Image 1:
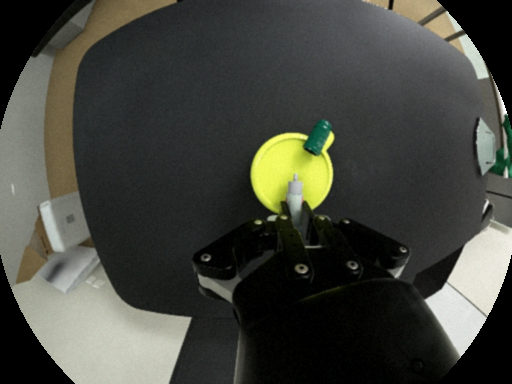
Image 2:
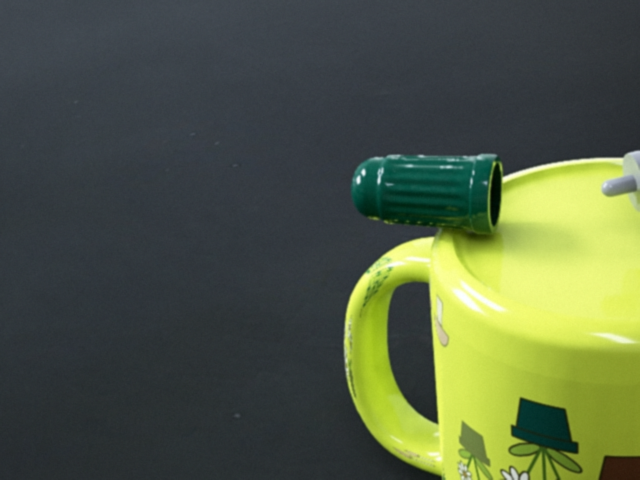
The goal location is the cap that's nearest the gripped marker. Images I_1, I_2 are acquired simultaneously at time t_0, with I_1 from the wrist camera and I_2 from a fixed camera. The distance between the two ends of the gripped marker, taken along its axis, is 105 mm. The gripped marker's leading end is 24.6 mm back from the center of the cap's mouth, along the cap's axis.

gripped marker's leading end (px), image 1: (295,173)
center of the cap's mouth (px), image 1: (310,151)
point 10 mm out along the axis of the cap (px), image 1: (305,160)
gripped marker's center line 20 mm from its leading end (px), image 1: (294,194)
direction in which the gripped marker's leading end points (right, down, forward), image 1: [0.03, -0.99, -0.13]
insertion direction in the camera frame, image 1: [0.48, -0.86, -0.18]
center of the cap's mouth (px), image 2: (495,194)
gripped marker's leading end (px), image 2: (601,190)
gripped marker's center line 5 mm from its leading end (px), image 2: (622,185)
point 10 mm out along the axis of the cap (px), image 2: (538,196)
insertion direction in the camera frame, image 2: [-0.95, -0.06, 0.30]
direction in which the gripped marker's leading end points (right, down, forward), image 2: [-0.97, 0.23, -0.07]
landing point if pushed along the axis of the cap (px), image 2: (492,185)
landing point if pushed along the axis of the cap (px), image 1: (308,150)
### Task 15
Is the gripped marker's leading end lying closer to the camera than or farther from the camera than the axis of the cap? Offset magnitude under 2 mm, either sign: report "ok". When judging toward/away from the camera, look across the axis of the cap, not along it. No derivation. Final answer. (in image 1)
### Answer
closer
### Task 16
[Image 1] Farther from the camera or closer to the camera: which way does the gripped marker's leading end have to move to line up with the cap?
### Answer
farther
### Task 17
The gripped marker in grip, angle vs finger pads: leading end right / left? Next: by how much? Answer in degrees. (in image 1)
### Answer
0°
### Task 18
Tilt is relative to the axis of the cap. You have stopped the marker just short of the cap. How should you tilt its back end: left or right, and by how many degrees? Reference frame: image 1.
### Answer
Left, 27°
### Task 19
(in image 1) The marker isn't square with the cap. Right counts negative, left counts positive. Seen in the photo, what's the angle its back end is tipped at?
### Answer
-27°
